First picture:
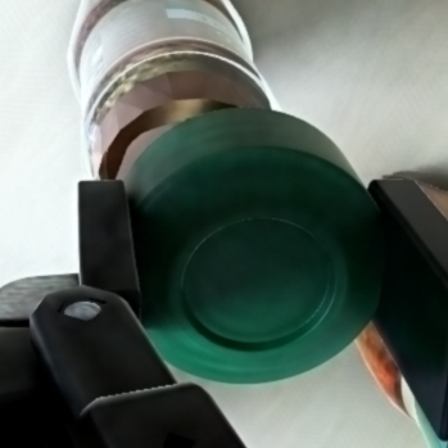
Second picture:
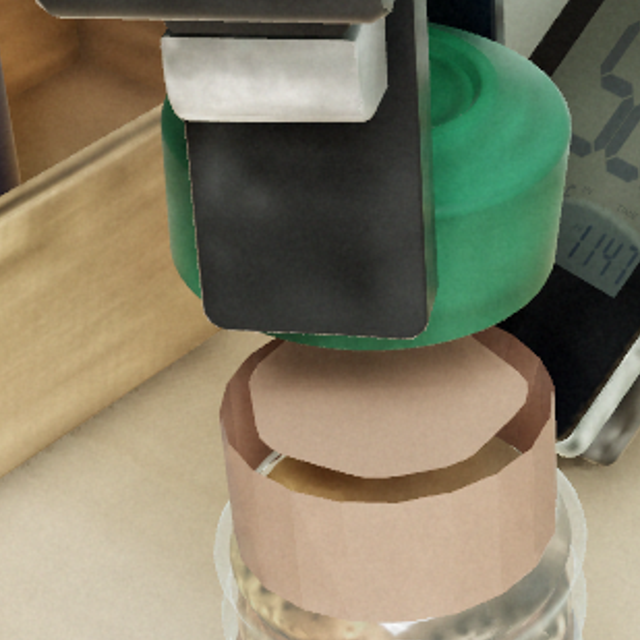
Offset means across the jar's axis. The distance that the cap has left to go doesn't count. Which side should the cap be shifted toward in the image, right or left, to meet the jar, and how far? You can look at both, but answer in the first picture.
Left, 5.9 mm
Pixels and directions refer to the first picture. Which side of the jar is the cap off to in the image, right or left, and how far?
Right, 5.9 mm
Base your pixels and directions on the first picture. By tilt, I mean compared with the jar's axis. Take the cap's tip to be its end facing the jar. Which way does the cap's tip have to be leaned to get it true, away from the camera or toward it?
Away
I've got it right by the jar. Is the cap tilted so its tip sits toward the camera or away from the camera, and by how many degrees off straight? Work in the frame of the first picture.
Tip toward the camera, 5°
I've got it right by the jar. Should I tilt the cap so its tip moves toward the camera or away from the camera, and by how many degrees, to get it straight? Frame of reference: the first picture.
Tip away from the camera, 5°
